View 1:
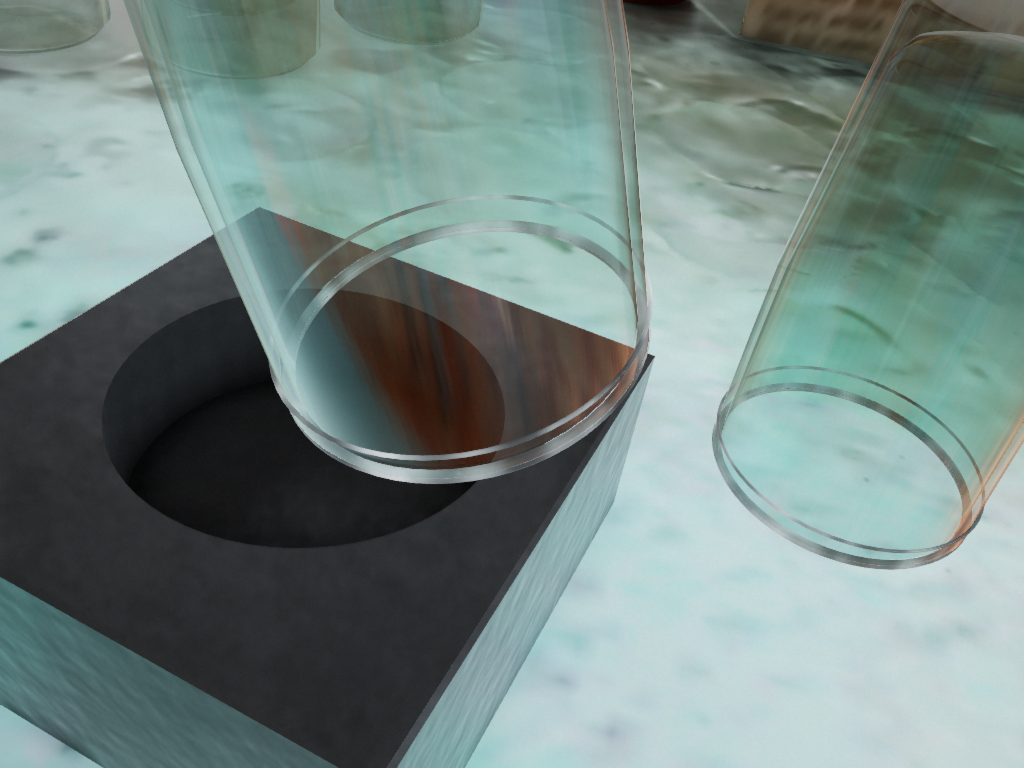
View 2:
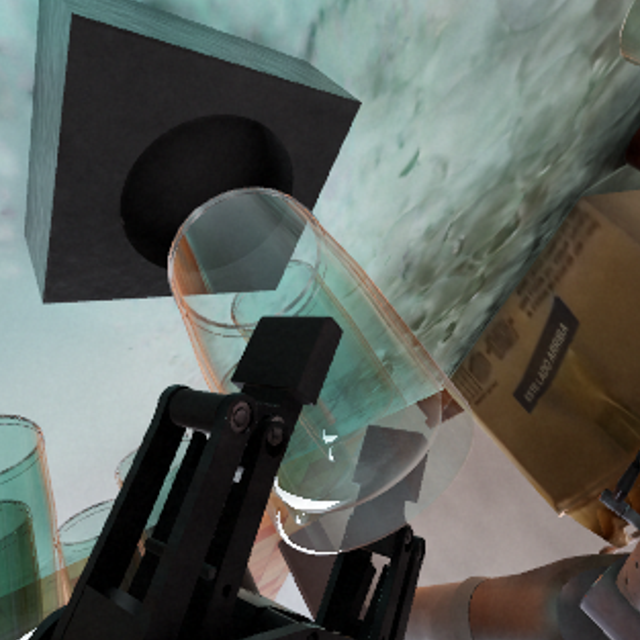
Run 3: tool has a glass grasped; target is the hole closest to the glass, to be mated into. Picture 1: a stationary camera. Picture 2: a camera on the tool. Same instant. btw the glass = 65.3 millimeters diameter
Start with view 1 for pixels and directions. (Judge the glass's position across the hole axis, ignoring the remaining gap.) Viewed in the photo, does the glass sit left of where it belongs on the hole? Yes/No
No
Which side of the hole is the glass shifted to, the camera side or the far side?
The far side, 4.4 mm.
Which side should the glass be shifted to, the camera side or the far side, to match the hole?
The camera side, 4.4 mm.
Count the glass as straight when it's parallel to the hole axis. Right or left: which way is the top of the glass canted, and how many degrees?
Left, 15.7 degrees
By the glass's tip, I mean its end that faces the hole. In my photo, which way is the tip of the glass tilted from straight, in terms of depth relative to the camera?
Away from the camera
